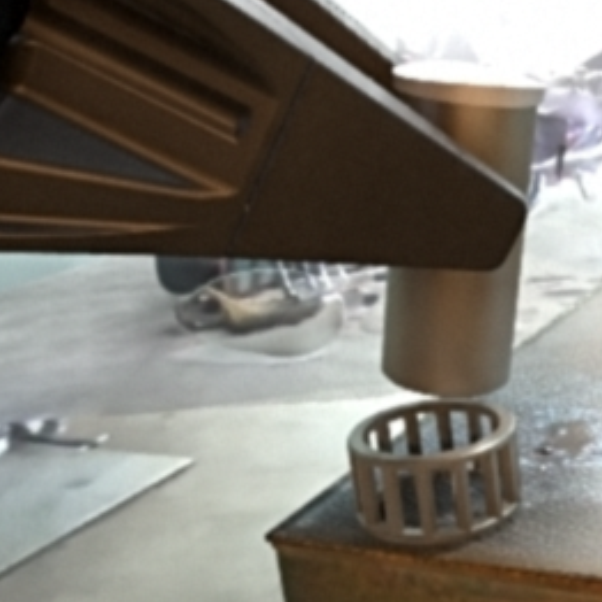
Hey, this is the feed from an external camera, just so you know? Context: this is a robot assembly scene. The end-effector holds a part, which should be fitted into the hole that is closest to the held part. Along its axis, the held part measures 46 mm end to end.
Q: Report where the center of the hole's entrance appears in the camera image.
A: [431, 427]
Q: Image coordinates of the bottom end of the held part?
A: [445, 374]
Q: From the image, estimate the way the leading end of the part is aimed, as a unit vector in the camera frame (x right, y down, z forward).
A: [-0.12, 0.94, 0.33]
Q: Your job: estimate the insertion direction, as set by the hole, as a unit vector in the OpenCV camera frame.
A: [0.07, 0.95, 0.31]
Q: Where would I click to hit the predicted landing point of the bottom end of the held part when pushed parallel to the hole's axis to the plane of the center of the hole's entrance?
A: [448, 402]
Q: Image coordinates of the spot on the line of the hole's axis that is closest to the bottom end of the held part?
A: [428, 398]
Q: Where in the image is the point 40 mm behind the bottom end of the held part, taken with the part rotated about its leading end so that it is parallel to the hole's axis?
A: [415, 112]
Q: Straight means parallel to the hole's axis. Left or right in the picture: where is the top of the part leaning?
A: Right
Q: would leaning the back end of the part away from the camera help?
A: yes
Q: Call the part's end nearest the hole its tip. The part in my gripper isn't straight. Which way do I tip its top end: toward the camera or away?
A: Away from the camera.
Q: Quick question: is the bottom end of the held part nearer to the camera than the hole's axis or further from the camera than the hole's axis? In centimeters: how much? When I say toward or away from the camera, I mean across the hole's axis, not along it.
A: Further, 1.0 cm
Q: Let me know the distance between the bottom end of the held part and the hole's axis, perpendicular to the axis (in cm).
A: 1.0 cm
